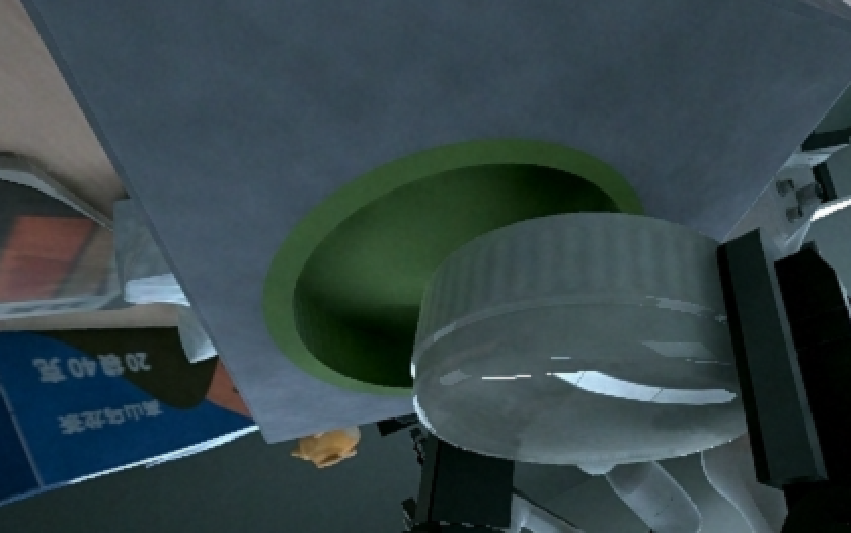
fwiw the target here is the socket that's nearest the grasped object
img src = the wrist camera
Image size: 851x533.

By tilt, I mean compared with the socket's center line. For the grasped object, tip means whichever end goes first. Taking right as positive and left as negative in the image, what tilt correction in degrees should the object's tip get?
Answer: -22°
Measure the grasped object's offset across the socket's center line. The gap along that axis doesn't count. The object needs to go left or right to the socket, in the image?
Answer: Left
